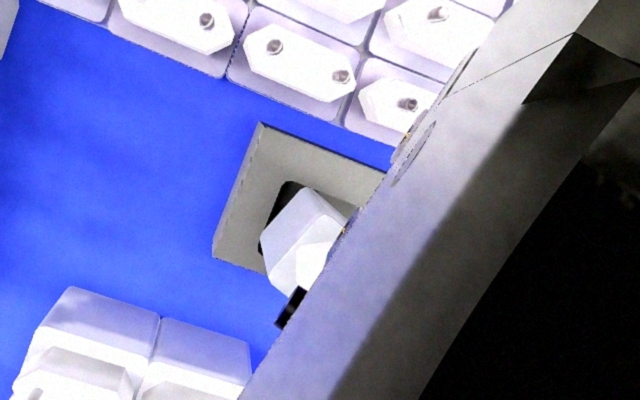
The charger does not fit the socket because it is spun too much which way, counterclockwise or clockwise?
clockwise
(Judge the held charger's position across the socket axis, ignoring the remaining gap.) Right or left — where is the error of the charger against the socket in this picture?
Left
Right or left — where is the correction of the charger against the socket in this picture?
Right
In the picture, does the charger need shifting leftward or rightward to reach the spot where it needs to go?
It needs shifting rightward.
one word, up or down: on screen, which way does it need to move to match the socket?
up
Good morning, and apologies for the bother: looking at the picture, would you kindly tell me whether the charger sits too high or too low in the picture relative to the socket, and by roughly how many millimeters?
Too low, by 1 mm
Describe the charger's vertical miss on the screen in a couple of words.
Too far down
